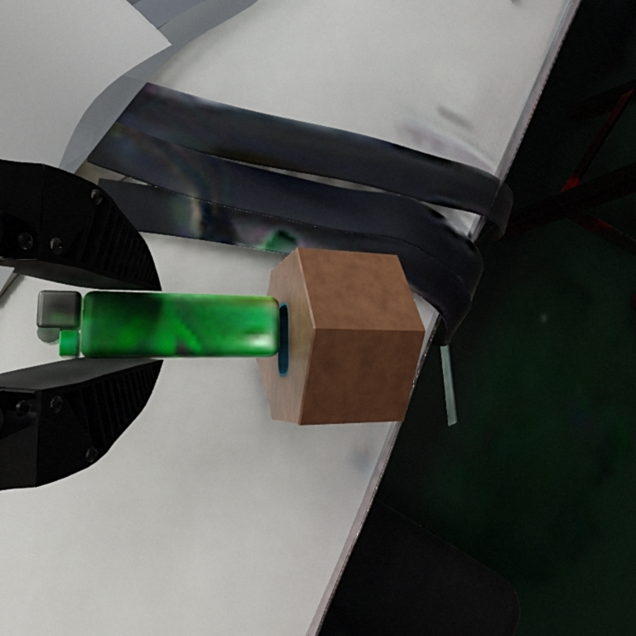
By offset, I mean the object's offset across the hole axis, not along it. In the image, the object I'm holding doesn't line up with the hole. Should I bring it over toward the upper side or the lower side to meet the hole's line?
lower
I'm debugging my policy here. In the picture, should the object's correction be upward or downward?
Downward
